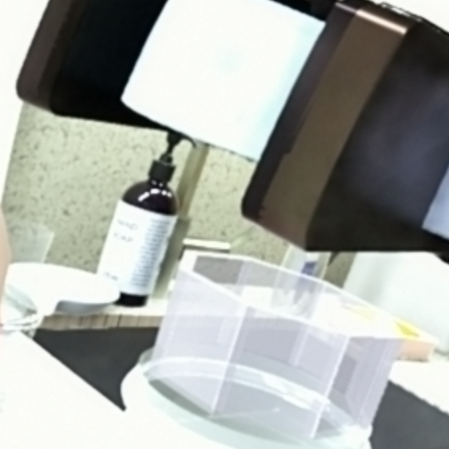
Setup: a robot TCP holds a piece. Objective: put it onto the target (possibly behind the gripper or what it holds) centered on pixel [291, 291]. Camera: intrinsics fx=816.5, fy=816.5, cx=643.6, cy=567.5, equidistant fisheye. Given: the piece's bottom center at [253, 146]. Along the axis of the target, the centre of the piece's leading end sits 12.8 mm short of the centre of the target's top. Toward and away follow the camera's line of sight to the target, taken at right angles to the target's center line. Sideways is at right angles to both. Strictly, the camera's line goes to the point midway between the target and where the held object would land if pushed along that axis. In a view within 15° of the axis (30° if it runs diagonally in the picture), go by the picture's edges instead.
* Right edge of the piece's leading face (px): [382, 200]
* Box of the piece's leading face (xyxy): [121, 99, 382, 202]
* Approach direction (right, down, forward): [-0.44, 0.84, 0.32]
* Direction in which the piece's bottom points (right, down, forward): [-0.49, 0.81, 0.32]
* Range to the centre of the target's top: 9.1 cm
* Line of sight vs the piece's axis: 85°
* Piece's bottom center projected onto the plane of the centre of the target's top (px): [212, 253]
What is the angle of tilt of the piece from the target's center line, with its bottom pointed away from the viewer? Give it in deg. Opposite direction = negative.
2
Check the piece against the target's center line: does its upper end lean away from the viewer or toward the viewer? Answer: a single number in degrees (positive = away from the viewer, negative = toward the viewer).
-2
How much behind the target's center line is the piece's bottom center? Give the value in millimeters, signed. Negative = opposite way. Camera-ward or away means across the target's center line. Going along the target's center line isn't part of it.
7.3
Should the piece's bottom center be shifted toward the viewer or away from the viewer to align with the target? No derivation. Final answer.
Toward
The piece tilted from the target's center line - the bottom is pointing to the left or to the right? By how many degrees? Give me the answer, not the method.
3° left
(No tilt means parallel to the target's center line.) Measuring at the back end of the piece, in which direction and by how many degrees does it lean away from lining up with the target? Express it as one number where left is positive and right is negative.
-3°
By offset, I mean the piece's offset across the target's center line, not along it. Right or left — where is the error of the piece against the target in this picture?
Left
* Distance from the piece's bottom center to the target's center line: 12.3 mm
